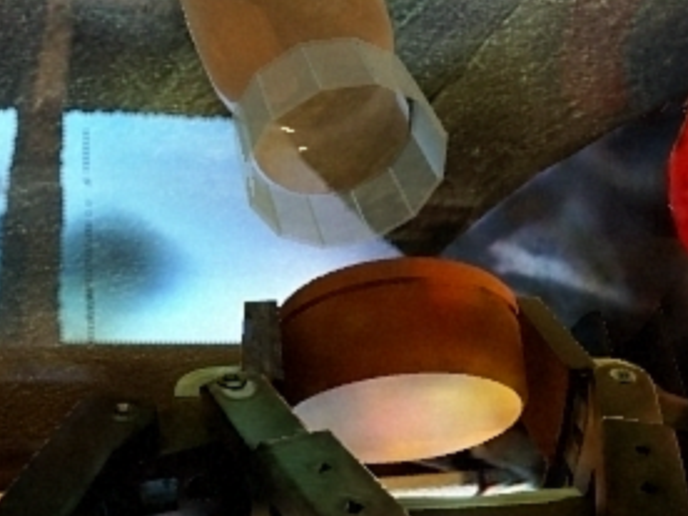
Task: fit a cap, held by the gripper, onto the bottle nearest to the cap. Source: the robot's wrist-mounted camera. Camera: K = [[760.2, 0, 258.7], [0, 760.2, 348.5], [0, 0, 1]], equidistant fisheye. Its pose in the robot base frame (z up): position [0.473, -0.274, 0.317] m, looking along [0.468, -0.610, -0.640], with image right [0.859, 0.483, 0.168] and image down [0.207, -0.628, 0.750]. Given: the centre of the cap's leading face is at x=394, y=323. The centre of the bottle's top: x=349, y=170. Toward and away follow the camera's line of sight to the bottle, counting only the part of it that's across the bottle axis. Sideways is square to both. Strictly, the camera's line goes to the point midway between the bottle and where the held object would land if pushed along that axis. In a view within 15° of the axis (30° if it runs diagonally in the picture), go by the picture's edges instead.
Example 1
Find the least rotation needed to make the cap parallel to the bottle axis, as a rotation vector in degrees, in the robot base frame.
[-16, 2, 0]
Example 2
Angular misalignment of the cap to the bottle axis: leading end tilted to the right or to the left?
right
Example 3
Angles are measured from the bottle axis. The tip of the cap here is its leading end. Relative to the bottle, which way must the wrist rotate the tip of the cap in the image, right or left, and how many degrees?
Left, 13 degrees
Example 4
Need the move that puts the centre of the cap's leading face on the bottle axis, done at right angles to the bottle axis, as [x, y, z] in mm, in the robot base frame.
[-13.4, 15.2, 0.0]
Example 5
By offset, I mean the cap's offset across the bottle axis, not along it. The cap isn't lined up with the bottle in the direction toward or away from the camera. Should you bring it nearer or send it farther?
Nearer
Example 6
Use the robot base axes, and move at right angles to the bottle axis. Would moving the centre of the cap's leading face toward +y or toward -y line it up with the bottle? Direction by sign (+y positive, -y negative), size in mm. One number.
15
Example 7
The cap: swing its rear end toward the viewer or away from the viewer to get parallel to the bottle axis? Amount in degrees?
8° toward
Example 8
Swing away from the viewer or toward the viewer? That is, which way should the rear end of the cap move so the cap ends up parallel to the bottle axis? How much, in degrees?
8° toward
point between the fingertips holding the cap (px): x=389, y=331
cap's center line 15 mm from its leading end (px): x=400, y=385
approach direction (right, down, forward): [-0.17, -0.75, 0.64]
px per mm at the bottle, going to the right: 4.4
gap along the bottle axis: 30 mm
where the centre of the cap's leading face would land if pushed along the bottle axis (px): x=359, y=234
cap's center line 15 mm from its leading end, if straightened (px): x=414, y=376
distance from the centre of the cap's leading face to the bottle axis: 20 mm
